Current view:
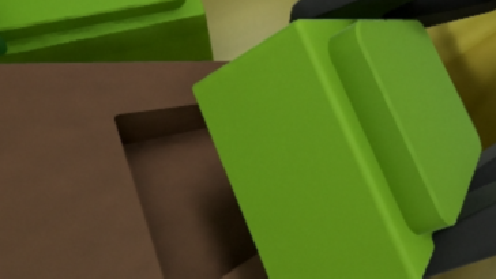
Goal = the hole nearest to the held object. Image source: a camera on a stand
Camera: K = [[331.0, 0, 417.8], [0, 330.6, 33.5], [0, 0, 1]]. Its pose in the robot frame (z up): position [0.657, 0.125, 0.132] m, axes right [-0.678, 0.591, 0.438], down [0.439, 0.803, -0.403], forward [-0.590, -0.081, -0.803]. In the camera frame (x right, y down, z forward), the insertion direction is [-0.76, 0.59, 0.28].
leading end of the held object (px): (313, 151)
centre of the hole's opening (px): (232, 171)
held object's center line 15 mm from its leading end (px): (384, 119)
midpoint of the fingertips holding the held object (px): (325, 143)
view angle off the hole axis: 39°
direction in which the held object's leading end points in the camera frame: [-0.84, 0.45, 0.30]
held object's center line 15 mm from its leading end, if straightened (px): (377, 105)
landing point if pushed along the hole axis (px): (231, 211)
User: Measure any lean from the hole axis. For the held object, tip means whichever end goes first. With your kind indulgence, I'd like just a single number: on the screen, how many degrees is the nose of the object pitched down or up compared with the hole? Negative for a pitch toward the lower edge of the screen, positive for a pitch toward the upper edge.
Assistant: +9°
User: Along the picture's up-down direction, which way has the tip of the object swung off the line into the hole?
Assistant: Upward
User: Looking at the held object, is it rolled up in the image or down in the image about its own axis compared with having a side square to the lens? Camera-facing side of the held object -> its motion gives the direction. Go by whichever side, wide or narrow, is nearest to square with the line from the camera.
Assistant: down
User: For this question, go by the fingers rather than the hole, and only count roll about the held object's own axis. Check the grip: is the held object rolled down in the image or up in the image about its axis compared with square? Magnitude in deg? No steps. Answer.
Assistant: 6° down
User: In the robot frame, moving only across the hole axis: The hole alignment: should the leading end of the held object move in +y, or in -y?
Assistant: -y
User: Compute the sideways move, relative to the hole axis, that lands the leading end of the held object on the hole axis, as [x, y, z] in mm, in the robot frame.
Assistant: [-3.5, -6.4, -2.7]
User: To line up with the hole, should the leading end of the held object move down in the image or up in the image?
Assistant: up
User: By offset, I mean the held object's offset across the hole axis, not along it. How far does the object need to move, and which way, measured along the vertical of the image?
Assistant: 6 mm toward the top
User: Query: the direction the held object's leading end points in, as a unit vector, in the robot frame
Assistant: [0.59, -0.16, -0.79]
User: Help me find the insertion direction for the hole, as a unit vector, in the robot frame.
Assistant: [0.61, 0.00, -0.79]
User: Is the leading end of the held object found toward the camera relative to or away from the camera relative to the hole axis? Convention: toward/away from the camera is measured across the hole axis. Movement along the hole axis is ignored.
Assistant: toward
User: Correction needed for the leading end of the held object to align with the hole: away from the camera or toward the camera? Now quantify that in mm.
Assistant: 5 mm away
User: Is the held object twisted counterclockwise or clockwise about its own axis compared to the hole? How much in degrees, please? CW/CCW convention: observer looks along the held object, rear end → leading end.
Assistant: 8° counterclockwise
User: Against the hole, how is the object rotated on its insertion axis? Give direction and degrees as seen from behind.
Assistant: Anticlockwise 8°
